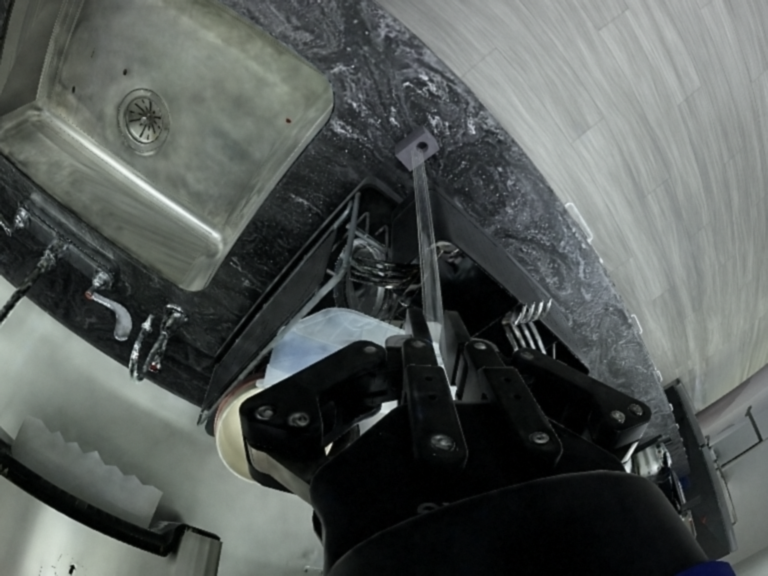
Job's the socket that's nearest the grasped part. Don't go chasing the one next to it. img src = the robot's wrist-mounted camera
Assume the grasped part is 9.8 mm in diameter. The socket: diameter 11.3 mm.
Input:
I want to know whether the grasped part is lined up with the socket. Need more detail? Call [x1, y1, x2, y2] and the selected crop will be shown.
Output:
[360, 100, 460, 200]
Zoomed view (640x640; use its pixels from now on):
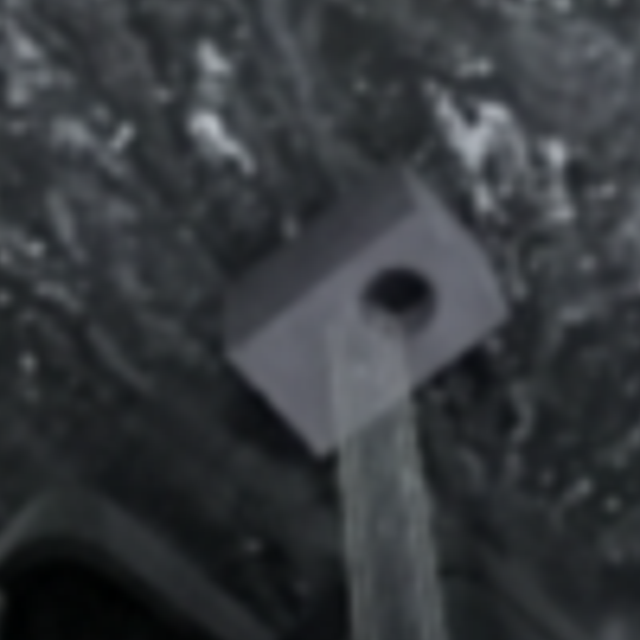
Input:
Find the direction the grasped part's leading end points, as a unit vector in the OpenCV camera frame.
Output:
[0.03, -0.75, 0.66]
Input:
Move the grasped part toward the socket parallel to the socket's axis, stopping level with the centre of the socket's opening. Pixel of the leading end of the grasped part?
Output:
(358, 302)
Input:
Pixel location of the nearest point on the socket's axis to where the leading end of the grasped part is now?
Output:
(405, 334)
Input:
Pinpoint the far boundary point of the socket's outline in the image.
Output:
(405, 338)
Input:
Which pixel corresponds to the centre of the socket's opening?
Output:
(398, 303)
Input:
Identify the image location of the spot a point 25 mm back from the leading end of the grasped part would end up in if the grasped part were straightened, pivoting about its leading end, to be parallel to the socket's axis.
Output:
(375, 395)
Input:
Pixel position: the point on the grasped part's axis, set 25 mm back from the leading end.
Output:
(373, 414)
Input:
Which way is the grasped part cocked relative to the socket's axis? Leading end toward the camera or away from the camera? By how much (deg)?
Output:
6 degrees toward
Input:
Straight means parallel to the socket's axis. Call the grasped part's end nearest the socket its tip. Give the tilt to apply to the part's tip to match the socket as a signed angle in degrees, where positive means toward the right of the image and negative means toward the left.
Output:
-2°
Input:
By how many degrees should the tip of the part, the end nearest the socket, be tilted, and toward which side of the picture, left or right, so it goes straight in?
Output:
2° to the left
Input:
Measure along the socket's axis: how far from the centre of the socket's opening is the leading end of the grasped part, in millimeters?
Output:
Hard to tell from this far: about 0 to 18 mm. A closer look would settle it.
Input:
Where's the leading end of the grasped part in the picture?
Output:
(364, 333)
